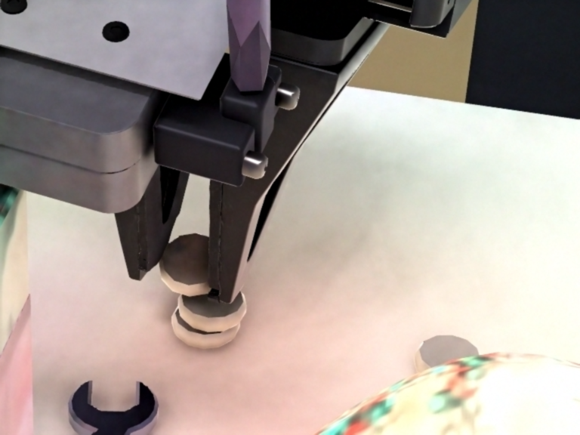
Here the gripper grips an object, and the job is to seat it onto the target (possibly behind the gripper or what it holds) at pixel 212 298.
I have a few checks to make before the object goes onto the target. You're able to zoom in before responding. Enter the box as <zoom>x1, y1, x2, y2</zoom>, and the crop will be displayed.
<zoom>90, 170, 300, 380</zoom>
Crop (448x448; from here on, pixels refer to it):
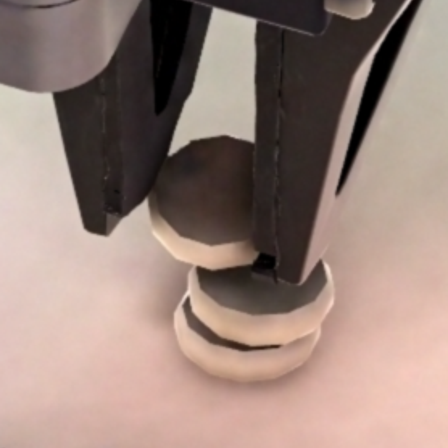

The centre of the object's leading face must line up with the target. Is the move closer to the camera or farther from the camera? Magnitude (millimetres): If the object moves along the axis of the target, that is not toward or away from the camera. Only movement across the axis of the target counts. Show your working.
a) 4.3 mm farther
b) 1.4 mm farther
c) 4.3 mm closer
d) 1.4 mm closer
Bottom at x=221, y=211, target at x=261, y=274
Gap along the axis ≈ 5.4 mm
Pushed straight on, it lands at x=219, y=249
Its miss has a component of 23.5 px farther from the camera
Scale that way ≈ 5.48 px/mm
Offset = 23.5 / 5.48 = 4.3 mm
=> c

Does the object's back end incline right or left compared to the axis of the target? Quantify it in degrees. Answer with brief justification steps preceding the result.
Bottom at x=221, y=211
10 mm back along its center line: x=216, y=164
If it were straight, that would be at x=224, y=138
The difference has a component of 6.7 px left
At about 9.13 px/mm, that's 6.7 / 9.13 = 0.7 mm
Its back end leans asin(0.7 / 10) = 4° that way, so its bottom points right
=> 4 degrees left

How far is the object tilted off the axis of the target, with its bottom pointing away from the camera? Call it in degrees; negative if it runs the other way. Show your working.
If it were straight, the object would be seen about 53° from end-on
It's seen about 31° from end-on
Its back end leans 53 - 31 = 22° closer to the camera, so its bottom points farther from the camera
=> 22
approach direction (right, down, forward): [-0.06, 0.81, 0.58]
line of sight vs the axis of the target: 52 degrees
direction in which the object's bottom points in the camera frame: [0.02, 0.54, 0.84]
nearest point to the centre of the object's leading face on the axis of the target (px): x=263, y=236
